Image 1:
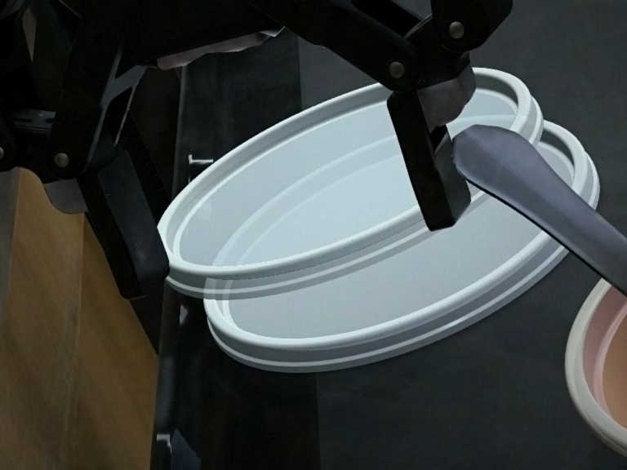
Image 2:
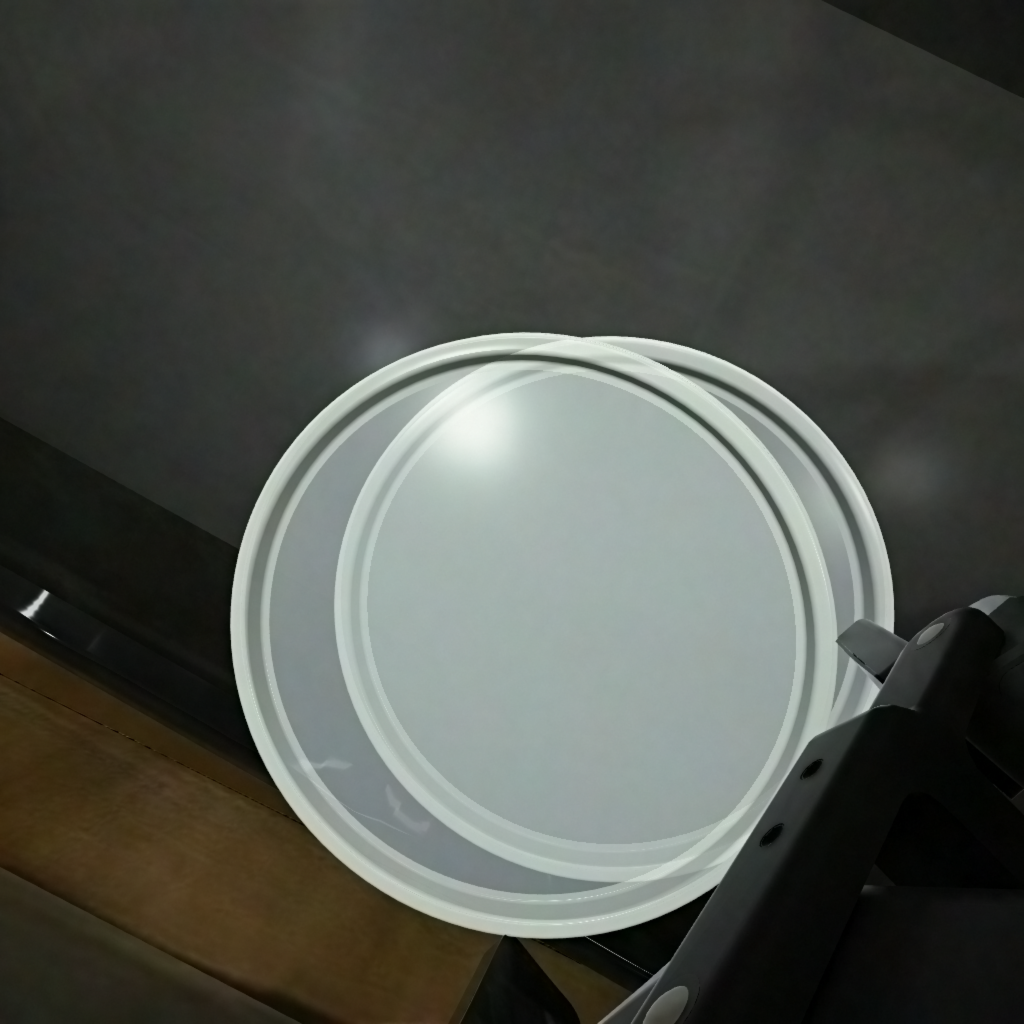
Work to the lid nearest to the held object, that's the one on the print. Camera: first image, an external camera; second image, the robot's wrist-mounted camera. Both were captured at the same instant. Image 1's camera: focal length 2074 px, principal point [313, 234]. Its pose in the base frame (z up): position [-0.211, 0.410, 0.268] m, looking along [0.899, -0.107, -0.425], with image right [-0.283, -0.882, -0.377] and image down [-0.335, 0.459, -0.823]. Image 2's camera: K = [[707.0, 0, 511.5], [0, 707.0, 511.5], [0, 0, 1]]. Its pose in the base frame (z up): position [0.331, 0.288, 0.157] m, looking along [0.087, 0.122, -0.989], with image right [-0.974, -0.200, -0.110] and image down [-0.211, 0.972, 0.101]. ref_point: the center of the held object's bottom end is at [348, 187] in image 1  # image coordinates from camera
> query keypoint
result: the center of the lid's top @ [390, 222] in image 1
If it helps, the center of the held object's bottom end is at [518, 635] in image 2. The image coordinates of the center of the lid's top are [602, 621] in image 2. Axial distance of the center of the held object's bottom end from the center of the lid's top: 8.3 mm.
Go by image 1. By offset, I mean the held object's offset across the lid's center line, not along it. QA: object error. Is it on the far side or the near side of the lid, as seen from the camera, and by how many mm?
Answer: Far side, 15.5 mm

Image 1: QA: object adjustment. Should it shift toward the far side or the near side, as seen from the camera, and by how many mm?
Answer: Near side, 15.5 mm

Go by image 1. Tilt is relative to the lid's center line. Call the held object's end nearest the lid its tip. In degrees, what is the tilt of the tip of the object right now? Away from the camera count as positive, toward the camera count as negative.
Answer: -4°
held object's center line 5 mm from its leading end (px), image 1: [342, 173]
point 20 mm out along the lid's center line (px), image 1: [365, 164]
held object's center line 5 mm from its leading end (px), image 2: [514, 641]
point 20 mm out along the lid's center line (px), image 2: [603, 649]
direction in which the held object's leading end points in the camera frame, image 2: [0.17, -0.07, 0.98]
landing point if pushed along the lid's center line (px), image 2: [522, 624]
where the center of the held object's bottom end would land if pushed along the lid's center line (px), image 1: [359, 211]
